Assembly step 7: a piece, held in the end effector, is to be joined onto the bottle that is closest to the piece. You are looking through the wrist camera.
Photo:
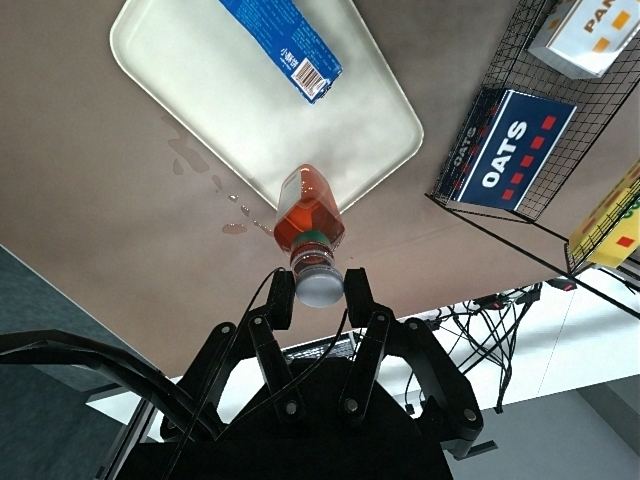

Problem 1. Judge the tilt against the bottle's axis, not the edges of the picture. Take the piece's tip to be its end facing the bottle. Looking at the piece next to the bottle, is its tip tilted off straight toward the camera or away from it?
Its tip is tilted off toward the camera.
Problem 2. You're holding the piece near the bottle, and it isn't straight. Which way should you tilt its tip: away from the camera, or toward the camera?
away
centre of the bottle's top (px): [313, 279]
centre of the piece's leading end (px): [319, 282]
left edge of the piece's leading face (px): [295, 283]
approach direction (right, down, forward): [-0.08, -0.52, 0.85]
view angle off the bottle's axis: 41°
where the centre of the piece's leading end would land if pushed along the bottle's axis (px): [319, 277]
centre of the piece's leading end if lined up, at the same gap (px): [314, 284]
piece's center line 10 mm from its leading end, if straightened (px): [320, 290]
